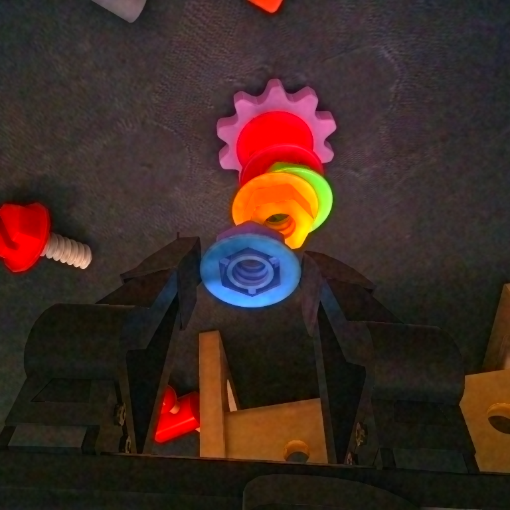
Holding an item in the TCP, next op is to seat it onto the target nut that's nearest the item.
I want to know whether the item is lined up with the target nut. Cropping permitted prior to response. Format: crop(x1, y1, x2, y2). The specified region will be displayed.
crop(130, 120, 340, 330)
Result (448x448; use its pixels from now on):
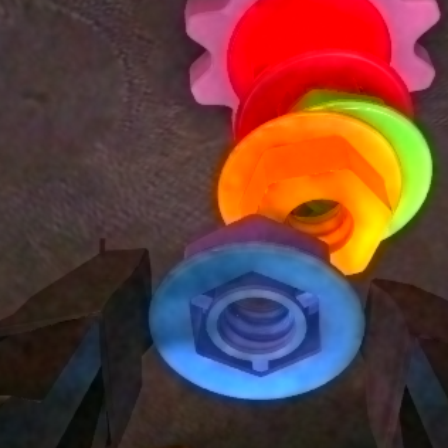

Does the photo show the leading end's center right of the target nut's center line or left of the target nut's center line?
Left

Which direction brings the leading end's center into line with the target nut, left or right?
Right

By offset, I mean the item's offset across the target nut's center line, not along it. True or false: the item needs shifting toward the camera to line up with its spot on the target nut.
False

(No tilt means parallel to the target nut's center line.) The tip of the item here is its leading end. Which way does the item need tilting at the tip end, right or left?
Left
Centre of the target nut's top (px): [318, 229]
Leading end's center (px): [259, 276]
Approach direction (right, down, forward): [-0.09, -0.65, 0.75]
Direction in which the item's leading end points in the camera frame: [0.03, -0.67, 0.74]
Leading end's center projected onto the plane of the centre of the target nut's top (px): [253, 232]
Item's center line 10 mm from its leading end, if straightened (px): [264, 316]
